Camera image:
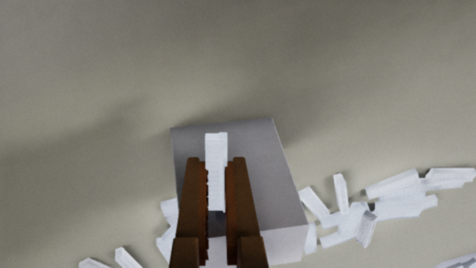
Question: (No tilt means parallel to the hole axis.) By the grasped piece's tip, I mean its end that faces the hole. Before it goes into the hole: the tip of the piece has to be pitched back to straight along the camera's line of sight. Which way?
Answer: Away from the lens

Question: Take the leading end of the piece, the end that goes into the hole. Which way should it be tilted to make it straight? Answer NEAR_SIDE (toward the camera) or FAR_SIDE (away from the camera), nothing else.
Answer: FAR_SIDE

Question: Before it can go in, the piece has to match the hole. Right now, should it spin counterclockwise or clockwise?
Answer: counterclockwise

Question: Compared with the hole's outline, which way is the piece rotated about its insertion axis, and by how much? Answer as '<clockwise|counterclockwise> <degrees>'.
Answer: clockwise 9

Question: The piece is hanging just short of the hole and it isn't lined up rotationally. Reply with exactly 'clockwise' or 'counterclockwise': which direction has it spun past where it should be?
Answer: clockwise

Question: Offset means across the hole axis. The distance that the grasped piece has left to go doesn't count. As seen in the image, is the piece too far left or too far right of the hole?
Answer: Too far left

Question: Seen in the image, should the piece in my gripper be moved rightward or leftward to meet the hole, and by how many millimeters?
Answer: Rightward, 4 mm

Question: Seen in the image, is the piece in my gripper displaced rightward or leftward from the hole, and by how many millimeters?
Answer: Leftward, 4 mm
